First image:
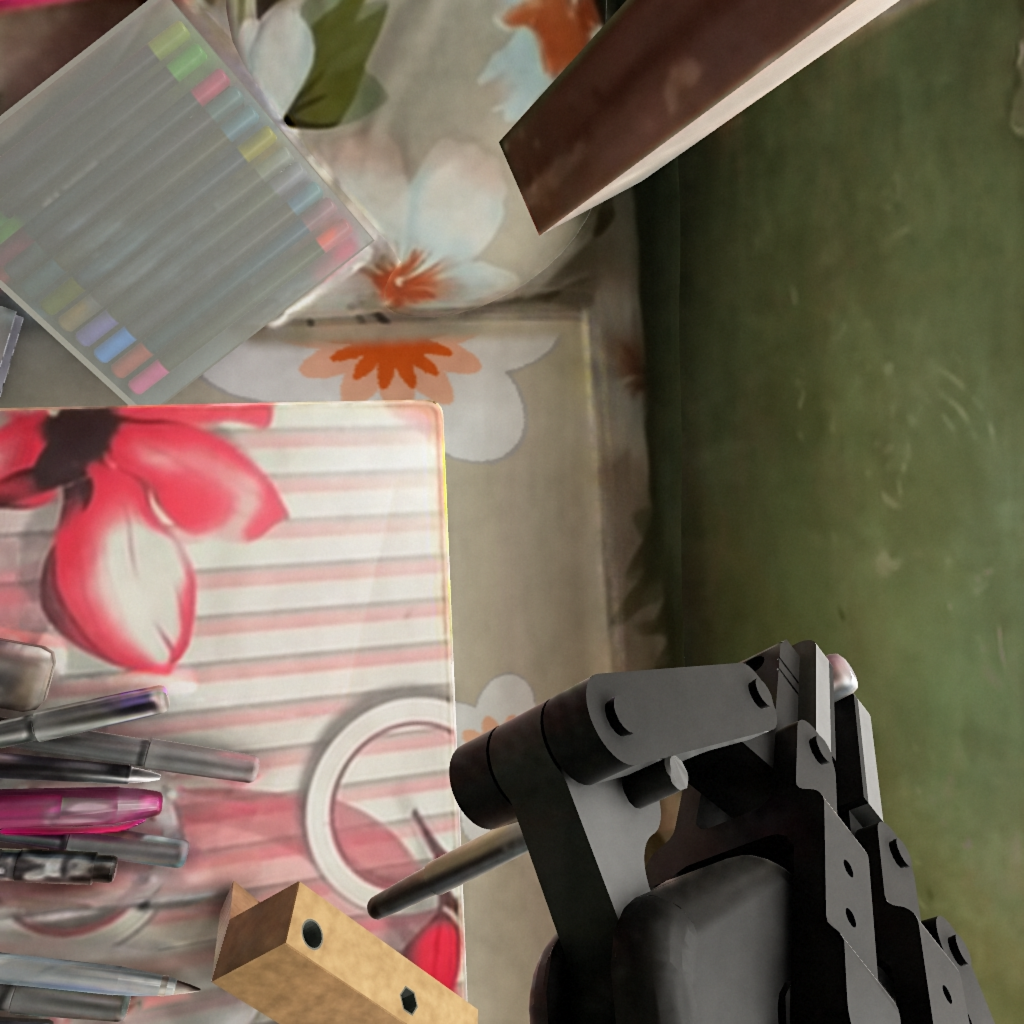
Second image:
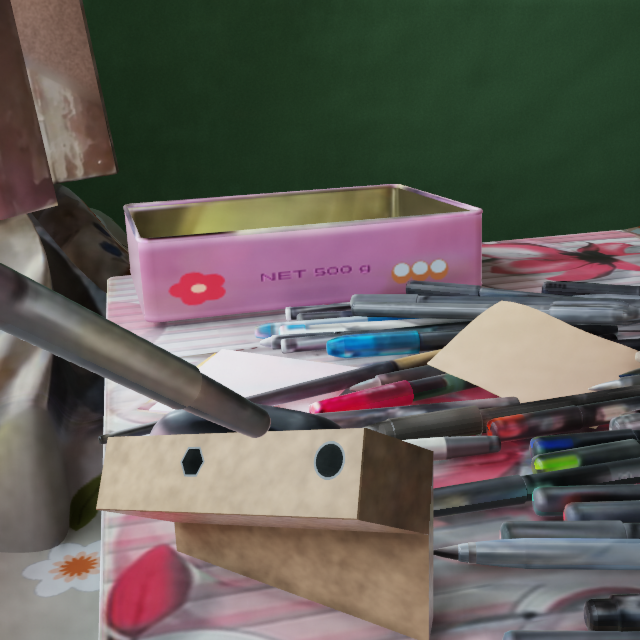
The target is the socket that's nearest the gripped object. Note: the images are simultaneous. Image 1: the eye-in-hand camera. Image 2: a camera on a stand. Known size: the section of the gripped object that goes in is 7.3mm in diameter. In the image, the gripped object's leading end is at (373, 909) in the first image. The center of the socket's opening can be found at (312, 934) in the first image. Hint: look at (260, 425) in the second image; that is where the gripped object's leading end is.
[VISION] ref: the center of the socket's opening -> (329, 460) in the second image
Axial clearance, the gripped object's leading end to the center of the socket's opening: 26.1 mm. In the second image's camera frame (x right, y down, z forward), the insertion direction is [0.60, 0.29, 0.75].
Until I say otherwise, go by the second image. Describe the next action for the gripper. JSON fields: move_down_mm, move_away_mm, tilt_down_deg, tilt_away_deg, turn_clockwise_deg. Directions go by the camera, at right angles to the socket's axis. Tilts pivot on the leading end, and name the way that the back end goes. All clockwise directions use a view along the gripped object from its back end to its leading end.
{"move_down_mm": 3.2, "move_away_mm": -0.2, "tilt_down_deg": 6, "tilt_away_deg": 3, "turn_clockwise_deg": 0}
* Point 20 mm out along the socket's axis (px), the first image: (360, 908)
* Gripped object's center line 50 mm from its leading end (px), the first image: (498, 846)
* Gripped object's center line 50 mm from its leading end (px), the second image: (92, 341)
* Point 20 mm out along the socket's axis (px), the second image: (275, 445)
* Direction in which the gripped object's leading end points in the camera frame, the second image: [0.53, 0.38, 0.76]
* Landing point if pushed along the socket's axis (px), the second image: (332, 446)
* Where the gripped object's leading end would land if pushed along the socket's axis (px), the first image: (309, 943)
